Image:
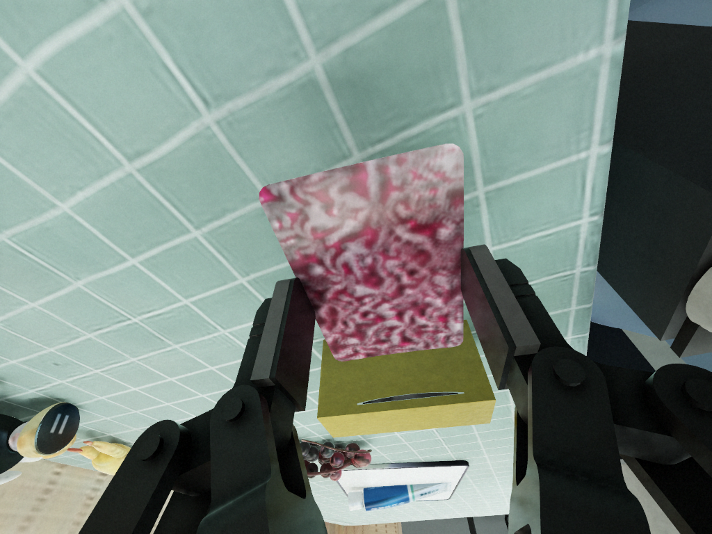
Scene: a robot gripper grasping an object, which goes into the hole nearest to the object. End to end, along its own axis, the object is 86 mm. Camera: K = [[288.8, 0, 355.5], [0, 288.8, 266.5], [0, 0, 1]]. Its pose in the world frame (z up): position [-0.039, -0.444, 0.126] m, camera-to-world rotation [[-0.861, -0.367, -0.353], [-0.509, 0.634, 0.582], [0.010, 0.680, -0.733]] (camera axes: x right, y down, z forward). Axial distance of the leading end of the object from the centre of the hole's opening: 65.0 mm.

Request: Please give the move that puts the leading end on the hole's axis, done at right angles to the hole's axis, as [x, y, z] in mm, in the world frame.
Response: [0.0, 0.0, -7.6]
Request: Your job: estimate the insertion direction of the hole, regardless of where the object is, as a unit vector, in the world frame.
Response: [-0.68, 0.73, 0.00]
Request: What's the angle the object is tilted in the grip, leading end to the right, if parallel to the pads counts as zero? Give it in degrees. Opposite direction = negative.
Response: 0
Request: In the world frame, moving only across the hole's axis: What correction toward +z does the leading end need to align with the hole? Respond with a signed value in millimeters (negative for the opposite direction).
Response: -8
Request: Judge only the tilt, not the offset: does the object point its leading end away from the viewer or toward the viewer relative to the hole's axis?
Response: toward
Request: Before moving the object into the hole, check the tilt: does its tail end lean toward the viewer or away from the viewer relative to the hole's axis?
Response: away
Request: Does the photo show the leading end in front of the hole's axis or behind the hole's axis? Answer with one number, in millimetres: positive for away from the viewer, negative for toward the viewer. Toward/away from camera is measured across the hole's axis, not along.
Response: -8
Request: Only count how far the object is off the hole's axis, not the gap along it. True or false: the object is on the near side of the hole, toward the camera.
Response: True
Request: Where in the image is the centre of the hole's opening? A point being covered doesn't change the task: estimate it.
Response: (409, 396)
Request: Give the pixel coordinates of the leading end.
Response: (397, 353)
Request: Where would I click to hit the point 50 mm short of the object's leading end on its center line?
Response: (377, 268)
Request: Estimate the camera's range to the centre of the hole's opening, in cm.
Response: 19.8 cm
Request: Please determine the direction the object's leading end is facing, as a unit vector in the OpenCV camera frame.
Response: [0.22, 0.76, 0.61]
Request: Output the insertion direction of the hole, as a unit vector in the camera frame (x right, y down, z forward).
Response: [0.22, 0.71, 0.67]
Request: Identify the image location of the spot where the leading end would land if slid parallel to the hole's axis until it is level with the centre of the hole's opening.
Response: (410, 409)
